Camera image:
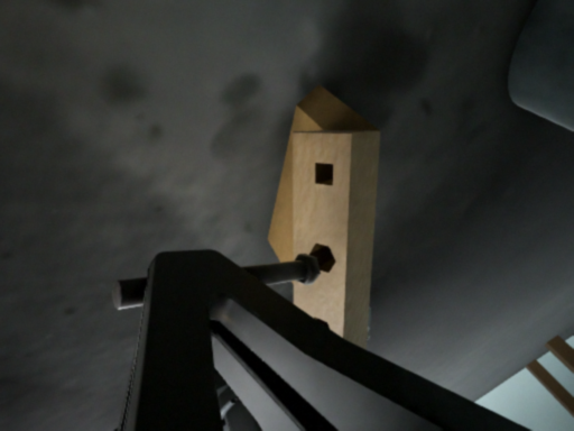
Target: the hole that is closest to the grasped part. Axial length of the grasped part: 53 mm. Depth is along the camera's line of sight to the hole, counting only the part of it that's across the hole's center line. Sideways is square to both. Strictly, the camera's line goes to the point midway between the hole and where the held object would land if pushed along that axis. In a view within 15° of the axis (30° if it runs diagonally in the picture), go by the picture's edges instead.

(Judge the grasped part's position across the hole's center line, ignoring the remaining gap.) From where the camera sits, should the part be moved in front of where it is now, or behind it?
behind

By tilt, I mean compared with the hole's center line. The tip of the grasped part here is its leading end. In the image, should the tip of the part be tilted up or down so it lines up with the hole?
up

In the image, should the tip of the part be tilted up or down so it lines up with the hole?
up

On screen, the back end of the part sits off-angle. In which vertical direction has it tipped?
Up
